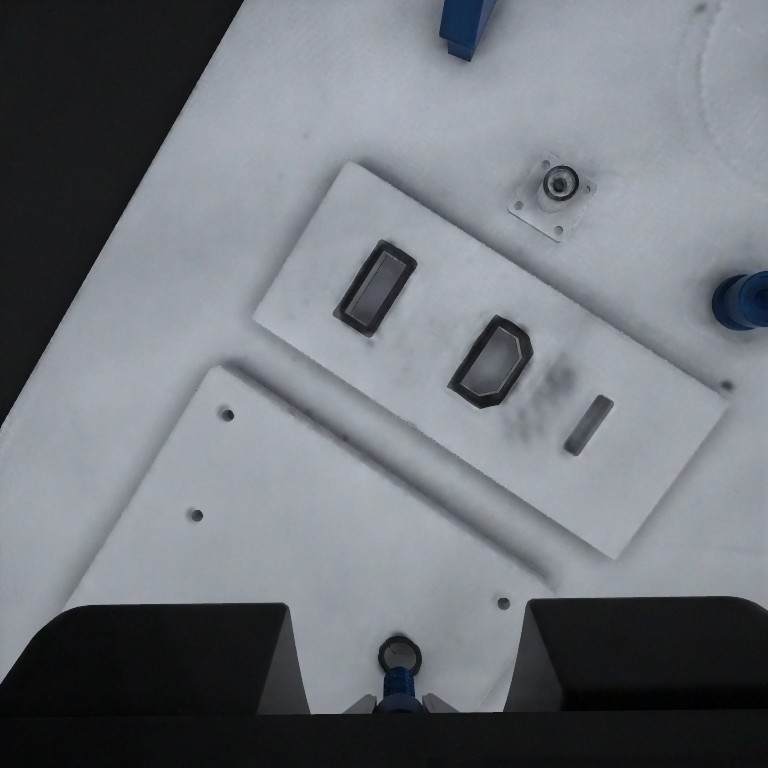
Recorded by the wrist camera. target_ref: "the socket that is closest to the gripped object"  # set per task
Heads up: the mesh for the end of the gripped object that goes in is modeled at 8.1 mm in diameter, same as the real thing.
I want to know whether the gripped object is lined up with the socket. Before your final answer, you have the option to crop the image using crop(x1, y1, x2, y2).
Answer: crop(340, 590, 480, 730)
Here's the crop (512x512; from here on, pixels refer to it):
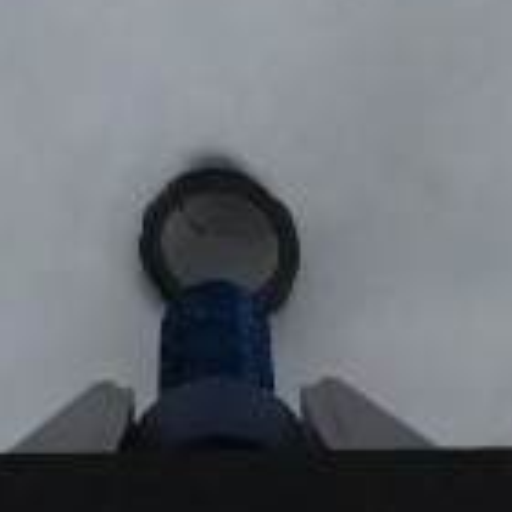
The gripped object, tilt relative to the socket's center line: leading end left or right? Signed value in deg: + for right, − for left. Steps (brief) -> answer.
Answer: Leading end at (214, 331)
10 mm back along its center line: (216, 396)
If it were straight, that would be at (200, 408)
The difference has a component of 13.6 px right
At about 14.56 px/mm, that's 13.6 / 14.56 = 0.9 mm
Its rear end leans asin(0.9 / 10) = 5° that way, so its leading end points left
=> -5
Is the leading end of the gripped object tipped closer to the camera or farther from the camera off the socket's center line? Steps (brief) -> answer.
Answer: Leading end at (214, 331)
10 mm back along its center line: (216, 396)
If it were straight, that would be at (200, 408)
The difference has a component of 14.7 px closer to the camera
At about 13.8 px/mm, that's 14.7 / 13.8 = 1.1 mm
Its rear end leans asin(1.1 / 10) = 6° that way, so its leading end points farther from the camera
=> farther
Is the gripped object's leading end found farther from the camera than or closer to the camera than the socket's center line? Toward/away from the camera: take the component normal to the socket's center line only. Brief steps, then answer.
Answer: Leading end at (214, 331), socket at (219, 249)
Gap along the axis ≈ 2.3 mm
Pushed straight in, it lands at (218, 314)
Its miss has a component of 64.2 px farther from the camera
Scale that way ≈ 12.87 px/mm
Offset = 64.2 / 12.87 = 5.0 mm
=> farther
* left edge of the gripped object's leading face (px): (160, 320)
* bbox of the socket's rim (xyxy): [161, 192, 278, 306]
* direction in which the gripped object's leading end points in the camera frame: [0.01, 0.03, 1.00]
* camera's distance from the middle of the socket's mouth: 18.5 cm
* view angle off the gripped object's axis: 24°
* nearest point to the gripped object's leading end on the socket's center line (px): (216, 265)
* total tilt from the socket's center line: 8°
